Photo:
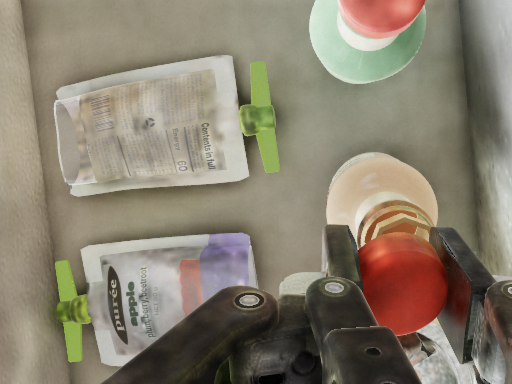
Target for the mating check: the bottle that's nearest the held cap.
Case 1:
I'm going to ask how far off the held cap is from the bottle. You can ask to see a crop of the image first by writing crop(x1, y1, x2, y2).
crop(300, 184, 500, 384)
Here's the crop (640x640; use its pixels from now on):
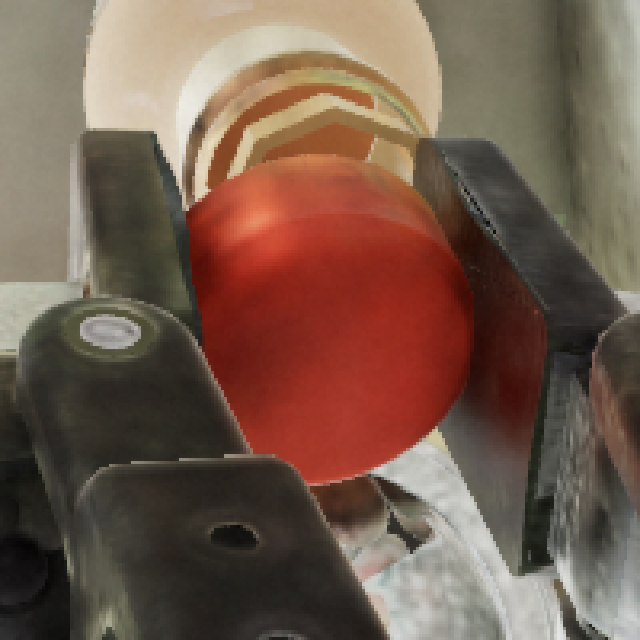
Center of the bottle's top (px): [339, 216]
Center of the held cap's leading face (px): [295, 284]
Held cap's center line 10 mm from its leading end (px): [322, 338]
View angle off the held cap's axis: 29 degrees
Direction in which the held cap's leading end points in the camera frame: [0.01, -0.31, 0.95]
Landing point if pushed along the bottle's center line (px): [278, 242]
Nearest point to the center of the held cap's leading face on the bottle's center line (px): [362, 255]

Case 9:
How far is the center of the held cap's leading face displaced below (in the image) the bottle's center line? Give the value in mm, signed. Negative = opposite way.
2.7

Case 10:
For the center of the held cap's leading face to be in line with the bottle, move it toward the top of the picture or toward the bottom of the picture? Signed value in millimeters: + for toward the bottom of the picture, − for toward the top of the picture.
-2.7

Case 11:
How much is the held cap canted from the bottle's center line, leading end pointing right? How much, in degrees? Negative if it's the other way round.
-7

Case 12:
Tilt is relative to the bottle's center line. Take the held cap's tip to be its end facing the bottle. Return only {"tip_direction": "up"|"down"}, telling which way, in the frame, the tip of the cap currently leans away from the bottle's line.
{"tip_direction": "up"}

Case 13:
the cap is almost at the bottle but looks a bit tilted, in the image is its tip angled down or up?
its tip is angled up.
